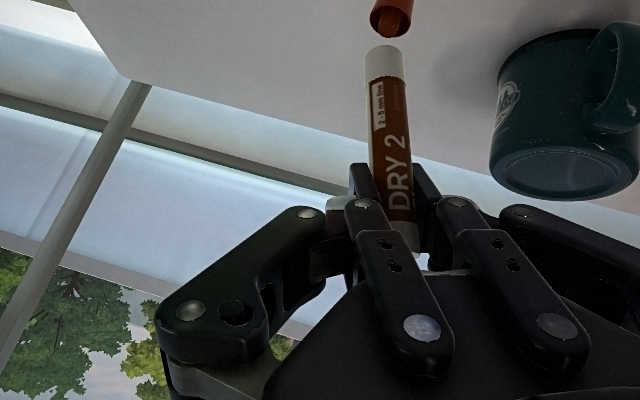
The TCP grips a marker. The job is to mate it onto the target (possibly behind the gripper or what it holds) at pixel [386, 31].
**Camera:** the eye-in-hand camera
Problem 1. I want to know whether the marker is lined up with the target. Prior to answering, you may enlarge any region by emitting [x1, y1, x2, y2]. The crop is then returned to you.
[310, 0, 430, 120]
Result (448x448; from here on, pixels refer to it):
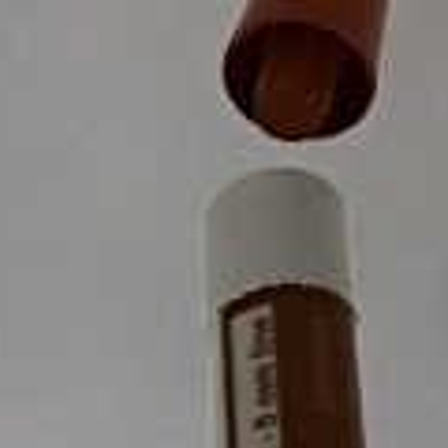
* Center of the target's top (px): (287, 116)
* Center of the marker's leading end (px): (272, 218)
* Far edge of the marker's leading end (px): (259, 268)
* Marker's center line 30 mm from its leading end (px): (288, 429)
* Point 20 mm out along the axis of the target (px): (248, 250)
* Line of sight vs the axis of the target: 46.7 degrees
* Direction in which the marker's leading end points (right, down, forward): [0.00, -0.93, 0.38]
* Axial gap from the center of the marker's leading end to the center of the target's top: 10.5 mm
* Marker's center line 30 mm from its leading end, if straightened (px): (212, 426)
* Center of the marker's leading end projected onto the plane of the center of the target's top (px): (292, 150)
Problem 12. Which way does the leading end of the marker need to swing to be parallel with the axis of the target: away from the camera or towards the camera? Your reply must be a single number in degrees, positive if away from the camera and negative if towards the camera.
-3.3
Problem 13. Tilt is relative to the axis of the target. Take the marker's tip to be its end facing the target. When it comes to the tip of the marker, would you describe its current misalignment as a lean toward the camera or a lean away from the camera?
Away
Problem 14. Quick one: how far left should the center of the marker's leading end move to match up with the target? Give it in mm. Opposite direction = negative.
1.7
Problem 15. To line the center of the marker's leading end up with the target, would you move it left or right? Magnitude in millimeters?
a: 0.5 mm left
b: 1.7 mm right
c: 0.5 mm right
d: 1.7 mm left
d
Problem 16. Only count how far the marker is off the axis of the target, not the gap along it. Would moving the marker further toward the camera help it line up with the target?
Yes
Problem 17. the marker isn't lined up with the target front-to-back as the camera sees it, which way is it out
back, away from the camera
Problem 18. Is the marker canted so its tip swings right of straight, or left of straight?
Left
